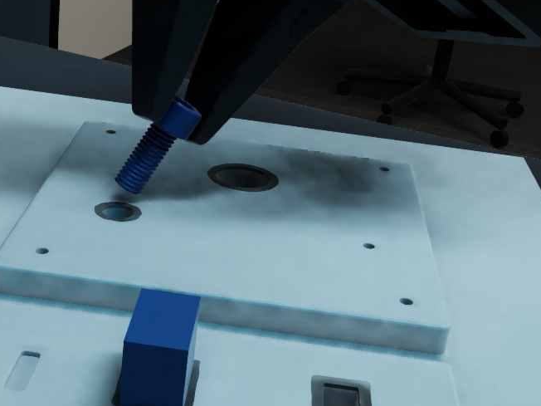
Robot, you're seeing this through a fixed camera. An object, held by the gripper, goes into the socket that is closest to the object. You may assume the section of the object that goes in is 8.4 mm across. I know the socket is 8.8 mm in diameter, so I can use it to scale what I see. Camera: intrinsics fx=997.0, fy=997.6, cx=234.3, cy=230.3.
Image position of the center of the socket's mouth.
(118, 211)
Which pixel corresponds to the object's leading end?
(126, 186)
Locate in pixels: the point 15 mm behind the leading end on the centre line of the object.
(156, 143)
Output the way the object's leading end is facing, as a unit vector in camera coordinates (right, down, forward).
[-0.57, 0.79, 0.22]
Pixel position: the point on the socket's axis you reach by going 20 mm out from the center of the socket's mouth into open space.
(123, 142)
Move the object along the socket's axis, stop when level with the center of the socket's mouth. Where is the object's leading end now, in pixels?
(125, 199)
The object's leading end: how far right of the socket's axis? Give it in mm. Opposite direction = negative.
1.9
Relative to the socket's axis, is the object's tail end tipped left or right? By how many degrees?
29° right
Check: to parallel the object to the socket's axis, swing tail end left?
Yes
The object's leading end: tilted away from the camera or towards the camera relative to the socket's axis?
Towards
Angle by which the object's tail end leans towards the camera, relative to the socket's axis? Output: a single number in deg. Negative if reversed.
-6
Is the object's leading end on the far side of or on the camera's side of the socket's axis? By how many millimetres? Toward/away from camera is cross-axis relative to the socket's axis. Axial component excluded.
8.1 mm to the far side
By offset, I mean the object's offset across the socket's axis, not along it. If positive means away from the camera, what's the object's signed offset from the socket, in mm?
+8.1 mm
